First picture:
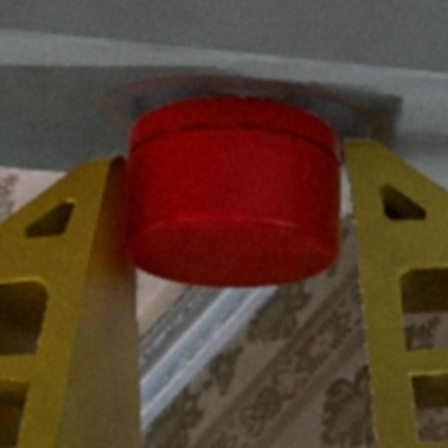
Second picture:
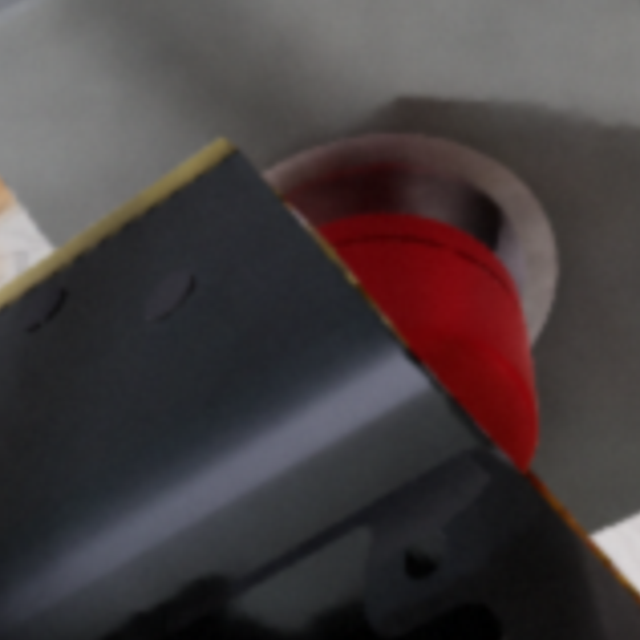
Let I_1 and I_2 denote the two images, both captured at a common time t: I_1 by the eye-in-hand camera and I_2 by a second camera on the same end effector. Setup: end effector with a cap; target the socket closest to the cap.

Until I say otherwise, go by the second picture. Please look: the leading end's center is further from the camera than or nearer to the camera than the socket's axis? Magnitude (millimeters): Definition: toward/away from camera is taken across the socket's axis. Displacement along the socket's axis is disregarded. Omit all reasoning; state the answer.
Further, 1.4 mm
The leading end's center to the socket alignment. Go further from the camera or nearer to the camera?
Nearer
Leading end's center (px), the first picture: x=233, y=144
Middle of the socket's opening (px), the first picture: x=245, y=125
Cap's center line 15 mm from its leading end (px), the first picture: x=230, y=246
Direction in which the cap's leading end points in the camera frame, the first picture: [0.00, -0.91, 0.42]
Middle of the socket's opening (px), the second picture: x=373, y=294
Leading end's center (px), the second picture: x=387, y=318
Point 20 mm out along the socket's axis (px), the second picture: x=411, y=428
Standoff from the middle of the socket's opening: 2.8 mm
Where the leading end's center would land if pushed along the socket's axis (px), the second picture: x=382, y=302
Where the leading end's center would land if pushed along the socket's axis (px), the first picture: x=234, y=125
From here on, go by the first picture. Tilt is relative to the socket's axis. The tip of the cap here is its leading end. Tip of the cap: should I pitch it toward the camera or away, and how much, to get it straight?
Toward, 10°
